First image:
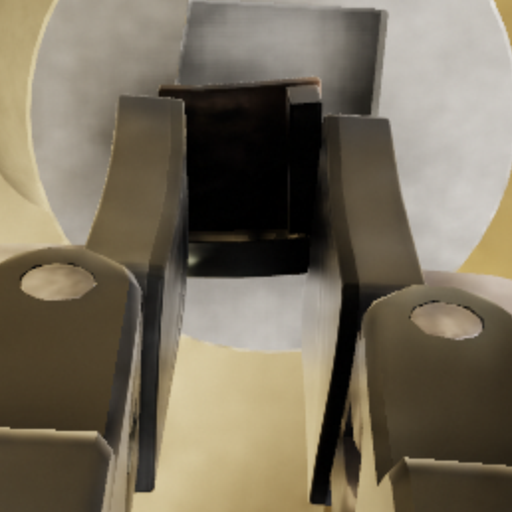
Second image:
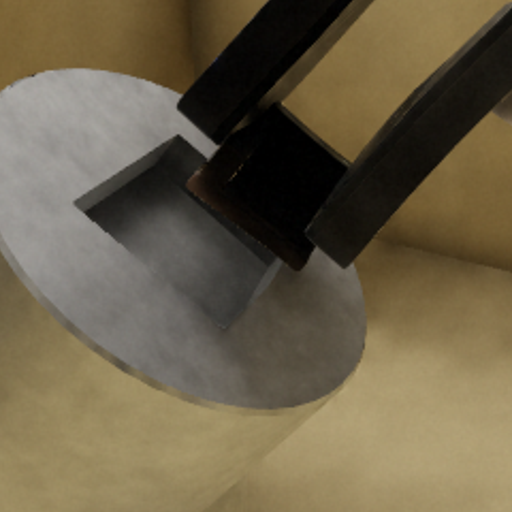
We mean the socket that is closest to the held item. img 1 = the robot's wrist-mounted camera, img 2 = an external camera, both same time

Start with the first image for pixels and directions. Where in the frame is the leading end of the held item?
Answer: [238, 169]
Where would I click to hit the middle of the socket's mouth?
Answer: [274, 119]
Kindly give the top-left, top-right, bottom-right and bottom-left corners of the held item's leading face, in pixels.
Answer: [153, 79], [320, 75], [320, 253], [162, 258]
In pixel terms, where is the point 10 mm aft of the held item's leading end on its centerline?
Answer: [240, 208]
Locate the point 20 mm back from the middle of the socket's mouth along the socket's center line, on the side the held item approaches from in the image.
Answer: [282, 151]
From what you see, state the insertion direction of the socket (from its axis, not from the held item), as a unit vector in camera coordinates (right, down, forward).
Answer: [-0.04, -0.19, 0.98]
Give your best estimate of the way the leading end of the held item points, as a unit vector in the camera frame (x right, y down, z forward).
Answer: [-0.05, -0.40, 0.92]
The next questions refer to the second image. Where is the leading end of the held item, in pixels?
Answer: [257, 207]
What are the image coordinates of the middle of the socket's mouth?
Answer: [201, 225]
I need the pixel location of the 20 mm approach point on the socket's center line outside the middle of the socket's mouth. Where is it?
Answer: [294, 118]
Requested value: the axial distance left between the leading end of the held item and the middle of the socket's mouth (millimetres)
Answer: 5
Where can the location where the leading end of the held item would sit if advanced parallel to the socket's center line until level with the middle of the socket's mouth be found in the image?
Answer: [238, 229]
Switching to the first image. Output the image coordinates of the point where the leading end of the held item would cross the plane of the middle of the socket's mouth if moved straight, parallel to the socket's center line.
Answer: [238, 161]
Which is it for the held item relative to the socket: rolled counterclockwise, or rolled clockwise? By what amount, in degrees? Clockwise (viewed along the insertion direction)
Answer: 6.2 degrees counterclockwise
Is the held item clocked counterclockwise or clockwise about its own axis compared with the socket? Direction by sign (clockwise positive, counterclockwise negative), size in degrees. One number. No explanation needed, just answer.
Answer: -6.2
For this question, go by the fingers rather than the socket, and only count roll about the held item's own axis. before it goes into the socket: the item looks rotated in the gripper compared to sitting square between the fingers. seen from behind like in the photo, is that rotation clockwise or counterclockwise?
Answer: counterclockwise
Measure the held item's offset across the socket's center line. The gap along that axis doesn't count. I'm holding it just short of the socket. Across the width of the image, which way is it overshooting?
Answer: To the left.
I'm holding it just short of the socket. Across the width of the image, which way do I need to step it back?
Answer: To the right.
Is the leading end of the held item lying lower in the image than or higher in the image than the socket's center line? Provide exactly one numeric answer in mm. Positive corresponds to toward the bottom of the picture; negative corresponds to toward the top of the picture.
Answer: 5
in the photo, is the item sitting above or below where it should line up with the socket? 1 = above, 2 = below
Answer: 2
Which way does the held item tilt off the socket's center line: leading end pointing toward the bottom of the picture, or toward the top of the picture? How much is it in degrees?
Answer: 12.4 degrees up
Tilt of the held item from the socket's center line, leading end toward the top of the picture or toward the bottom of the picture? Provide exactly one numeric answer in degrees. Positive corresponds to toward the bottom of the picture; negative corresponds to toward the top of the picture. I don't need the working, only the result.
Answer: -12.4
